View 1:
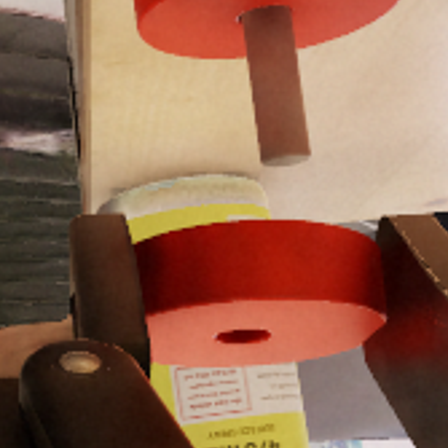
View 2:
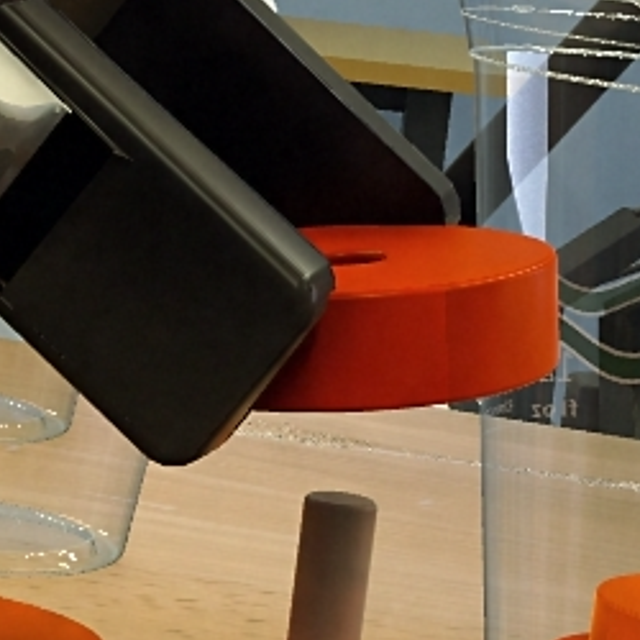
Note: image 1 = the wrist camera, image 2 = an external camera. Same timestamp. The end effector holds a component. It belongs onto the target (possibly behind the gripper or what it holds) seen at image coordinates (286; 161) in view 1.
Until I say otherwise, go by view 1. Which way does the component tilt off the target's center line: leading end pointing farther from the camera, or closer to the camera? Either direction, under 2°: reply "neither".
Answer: farther

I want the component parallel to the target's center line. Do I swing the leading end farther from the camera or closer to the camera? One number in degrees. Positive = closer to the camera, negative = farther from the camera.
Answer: 9

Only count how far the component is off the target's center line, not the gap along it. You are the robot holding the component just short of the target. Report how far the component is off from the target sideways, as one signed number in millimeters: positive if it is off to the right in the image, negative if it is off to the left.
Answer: -7.8 mm

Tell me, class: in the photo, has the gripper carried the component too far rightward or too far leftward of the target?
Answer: It has carried it too far leftward.

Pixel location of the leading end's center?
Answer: (241, 263)

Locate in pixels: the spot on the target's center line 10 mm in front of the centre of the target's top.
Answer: (296, 233)

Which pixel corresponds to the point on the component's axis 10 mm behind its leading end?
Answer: (246, 335)

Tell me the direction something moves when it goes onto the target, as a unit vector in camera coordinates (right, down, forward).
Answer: [-0.11, -0.98, 0.16]

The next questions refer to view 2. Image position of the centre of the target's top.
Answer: (341, 497)

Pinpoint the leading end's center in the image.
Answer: (349, 370)

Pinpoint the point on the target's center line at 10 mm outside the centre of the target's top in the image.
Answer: (355, 390)

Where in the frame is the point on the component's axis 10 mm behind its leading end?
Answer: (345, 259)

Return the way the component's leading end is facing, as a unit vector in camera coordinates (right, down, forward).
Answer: [0.05, 0.97, 0.23]

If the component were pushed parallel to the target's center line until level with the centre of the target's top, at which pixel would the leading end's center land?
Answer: (332, 513)

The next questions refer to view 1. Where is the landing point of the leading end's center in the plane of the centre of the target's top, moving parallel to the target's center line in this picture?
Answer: (228, 169)

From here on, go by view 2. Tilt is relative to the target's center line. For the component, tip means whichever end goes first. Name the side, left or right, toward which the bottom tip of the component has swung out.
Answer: right
